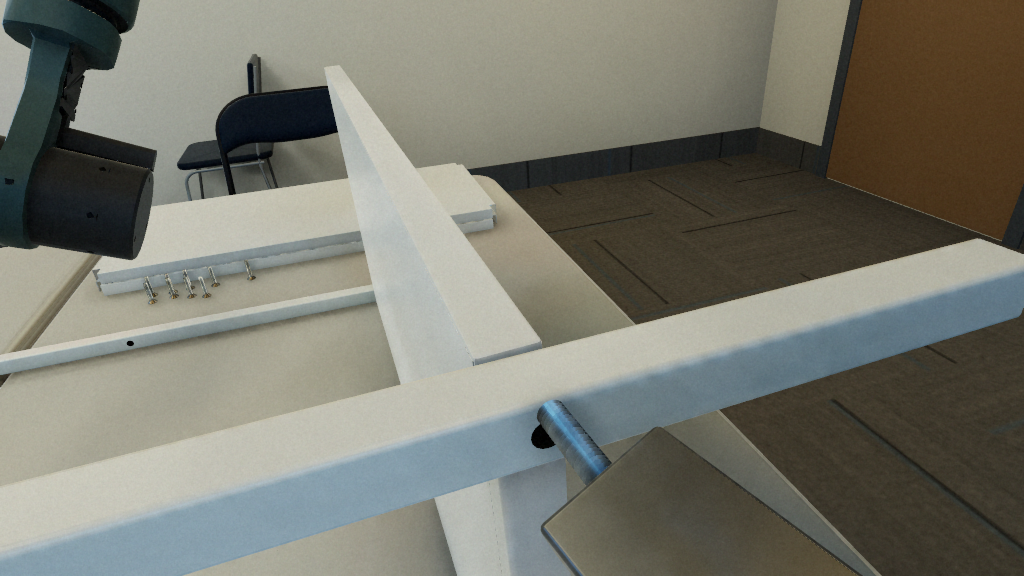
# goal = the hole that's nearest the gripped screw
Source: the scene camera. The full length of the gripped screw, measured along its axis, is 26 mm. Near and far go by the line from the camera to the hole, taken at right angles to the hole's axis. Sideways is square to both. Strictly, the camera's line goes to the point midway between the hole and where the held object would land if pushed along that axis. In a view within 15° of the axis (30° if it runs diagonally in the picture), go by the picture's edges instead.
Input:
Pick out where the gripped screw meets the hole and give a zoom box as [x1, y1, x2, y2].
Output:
[430, 290, 660, 520]
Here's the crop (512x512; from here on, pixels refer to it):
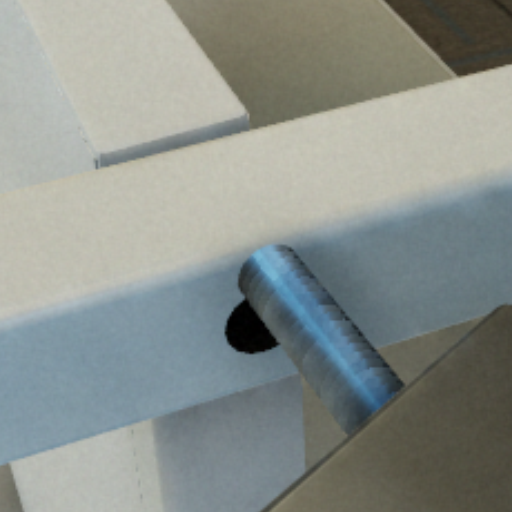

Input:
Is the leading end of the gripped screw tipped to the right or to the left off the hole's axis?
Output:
Left

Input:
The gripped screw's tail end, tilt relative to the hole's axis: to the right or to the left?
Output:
Right

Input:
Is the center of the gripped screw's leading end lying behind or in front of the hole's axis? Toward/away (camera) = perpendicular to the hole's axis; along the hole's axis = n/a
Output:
In front

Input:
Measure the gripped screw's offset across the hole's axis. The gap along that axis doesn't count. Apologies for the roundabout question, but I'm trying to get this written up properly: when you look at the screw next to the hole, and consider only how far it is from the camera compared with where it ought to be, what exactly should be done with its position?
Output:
Move it farther from the camera

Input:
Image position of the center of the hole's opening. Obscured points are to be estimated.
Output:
x=263, y=321

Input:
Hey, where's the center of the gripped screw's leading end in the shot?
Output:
x=264, y=267

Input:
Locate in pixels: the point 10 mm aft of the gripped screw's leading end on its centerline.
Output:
x=334, y=356

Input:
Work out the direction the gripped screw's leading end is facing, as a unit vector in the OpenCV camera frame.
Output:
[-0.40, -0.40, 0.82]

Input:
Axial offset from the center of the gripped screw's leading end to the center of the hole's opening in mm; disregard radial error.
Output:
5 mm

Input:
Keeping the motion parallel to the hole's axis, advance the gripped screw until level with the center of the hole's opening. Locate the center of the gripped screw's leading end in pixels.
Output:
x=237, y=225
